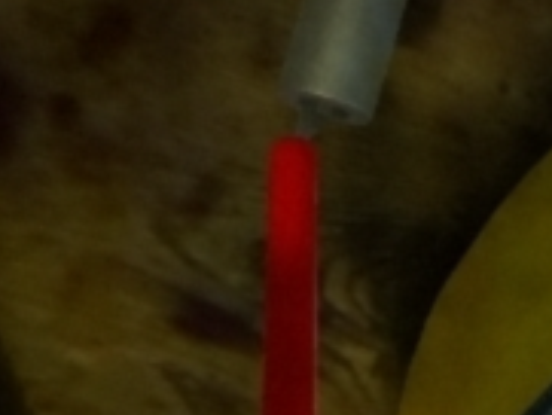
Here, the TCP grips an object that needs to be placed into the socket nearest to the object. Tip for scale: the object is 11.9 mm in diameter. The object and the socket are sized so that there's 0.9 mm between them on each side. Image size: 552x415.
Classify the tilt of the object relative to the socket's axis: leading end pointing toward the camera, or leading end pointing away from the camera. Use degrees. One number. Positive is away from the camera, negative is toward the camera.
+18

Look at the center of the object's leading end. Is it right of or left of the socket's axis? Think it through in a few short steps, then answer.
Leading end at (293, 143), socket at (323, 108)
Gap along the axis ≈ 10.0 mm
Pushed straight in, it lands at (304, 106)
Its miss has a component of 18.4 px left
Scale that way ≈ 3.92 px/mm
Offset = 18.4 / 3.92 = 4.7 mm
Answer: Left

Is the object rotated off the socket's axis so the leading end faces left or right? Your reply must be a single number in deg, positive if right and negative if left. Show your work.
Leading end at (293, 143)
50 mm back along its center line: (290, 336)
If it were straight, that would be at (238, 330)
The difference has a component of 50.0 px right
At about 4.09 px/mm, that's 50.0 / 4.09 = 12.2 mm
Its tail end leans asin(12.2 / 50) = 14° that way, so its leading end points left
Answer: -14
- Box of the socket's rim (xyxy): [297, 98, 349, 117]
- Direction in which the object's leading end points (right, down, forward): [0.01, -0.94, 0.33]
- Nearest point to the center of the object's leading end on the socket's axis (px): (312, 146)
